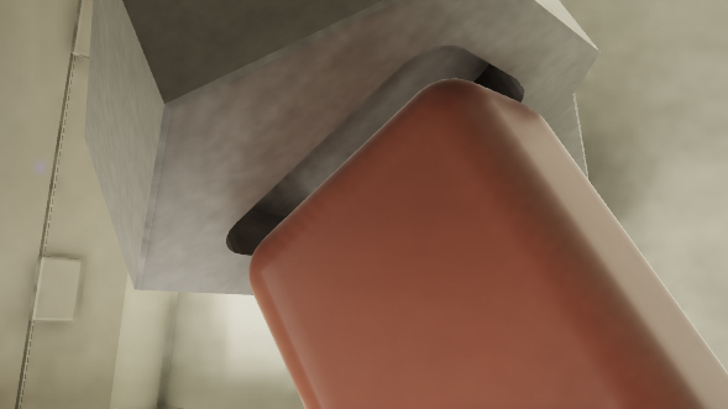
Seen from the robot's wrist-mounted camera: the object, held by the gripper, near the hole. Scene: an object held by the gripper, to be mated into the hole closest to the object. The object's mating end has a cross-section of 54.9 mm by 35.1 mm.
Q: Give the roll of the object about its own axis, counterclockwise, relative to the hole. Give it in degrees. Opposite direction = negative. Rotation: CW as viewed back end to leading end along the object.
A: 1.2

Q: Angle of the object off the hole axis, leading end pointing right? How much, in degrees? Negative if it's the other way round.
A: -1.2

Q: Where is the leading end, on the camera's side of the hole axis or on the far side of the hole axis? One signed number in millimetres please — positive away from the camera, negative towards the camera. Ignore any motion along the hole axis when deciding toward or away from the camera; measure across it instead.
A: 0.6

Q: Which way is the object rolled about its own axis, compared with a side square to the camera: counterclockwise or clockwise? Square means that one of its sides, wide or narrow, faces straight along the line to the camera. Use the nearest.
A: counterclockwise

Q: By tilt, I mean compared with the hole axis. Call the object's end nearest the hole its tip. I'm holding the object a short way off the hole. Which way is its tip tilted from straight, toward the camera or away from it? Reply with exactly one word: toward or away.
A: toward
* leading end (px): [382, 173]
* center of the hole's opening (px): [379, 167]
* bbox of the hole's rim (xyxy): [206, 32, 538, 264]
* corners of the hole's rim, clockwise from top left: [206, 251], [436, 32], [538, 91], [339, 264]
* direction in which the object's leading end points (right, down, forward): [-0.49, -0.76, 0.43]
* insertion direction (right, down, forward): [-0.46, -0.75, 0.48]
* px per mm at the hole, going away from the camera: 2.7

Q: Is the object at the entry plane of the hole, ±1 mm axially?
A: yes
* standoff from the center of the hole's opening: 0.8 mm
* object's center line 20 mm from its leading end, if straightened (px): [432, 264]
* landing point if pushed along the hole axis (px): [380, 169]
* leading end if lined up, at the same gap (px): [381, 171]
